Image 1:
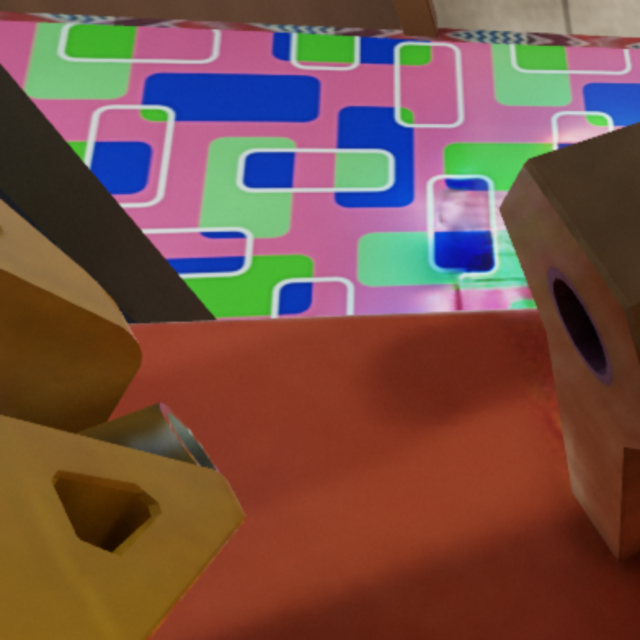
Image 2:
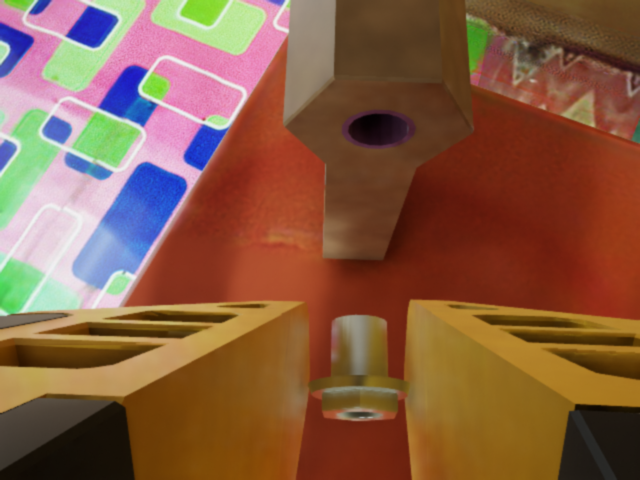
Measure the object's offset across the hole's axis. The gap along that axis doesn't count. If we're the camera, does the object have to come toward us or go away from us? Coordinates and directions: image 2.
away from us

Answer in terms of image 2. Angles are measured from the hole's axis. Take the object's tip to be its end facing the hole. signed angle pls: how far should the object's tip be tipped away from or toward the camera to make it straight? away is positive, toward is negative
-2°

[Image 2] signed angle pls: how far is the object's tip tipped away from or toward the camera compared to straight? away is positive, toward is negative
+2°

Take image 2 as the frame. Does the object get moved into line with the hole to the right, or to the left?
right

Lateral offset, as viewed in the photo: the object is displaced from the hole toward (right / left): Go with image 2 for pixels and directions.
Left

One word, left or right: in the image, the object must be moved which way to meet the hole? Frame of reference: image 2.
right
